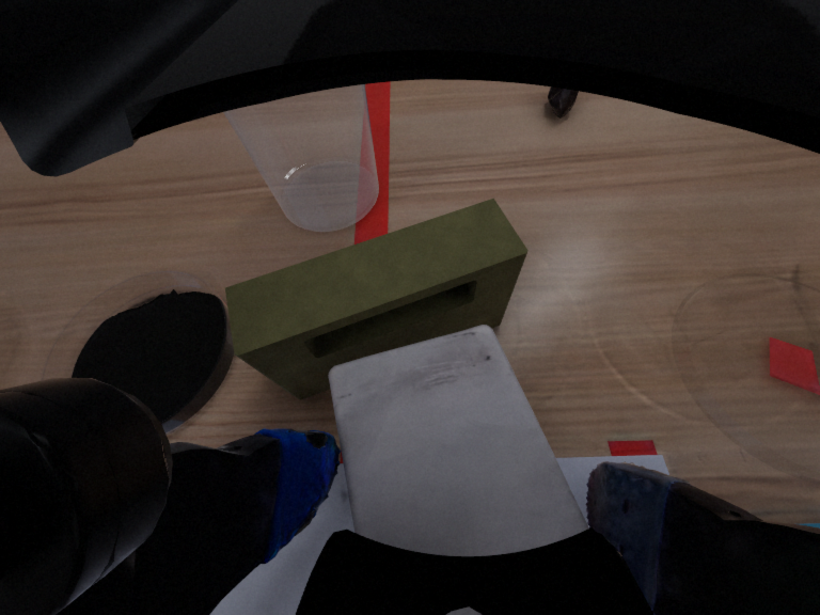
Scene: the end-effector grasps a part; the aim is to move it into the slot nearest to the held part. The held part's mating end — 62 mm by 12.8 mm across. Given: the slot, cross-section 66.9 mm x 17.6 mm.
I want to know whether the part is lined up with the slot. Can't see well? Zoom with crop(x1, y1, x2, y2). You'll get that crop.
crop(180, 120, 650, 590)
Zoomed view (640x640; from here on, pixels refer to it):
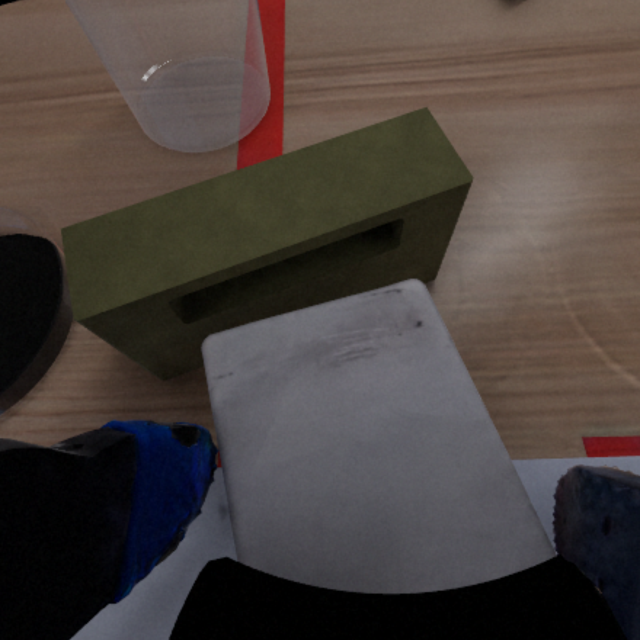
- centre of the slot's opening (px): (291, 272)
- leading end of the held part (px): (314, 313)
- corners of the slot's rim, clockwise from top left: (165, 302), (404, 216), (399, 247), (185, 325)
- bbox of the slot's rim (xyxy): [165, 216, 404, 325]
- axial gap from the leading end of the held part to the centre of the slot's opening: 12 mm
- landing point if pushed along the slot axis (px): (299, 277)
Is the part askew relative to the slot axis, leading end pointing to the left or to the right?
right
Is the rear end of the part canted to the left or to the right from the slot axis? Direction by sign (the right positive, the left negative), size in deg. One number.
-3.4
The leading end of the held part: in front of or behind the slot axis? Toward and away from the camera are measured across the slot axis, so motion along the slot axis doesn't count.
behind
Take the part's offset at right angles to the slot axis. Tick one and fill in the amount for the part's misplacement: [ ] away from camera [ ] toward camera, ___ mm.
Away from camera, 5 mm
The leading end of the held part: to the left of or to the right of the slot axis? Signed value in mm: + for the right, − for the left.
2
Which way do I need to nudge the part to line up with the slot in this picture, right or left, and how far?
Left, 2 mm
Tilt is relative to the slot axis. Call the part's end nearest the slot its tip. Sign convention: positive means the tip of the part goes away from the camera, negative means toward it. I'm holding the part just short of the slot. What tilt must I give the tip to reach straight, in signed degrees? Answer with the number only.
-6.3
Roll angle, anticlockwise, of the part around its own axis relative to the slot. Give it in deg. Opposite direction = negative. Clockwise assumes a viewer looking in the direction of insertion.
-3.4
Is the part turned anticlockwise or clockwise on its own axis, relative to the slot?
clockwise
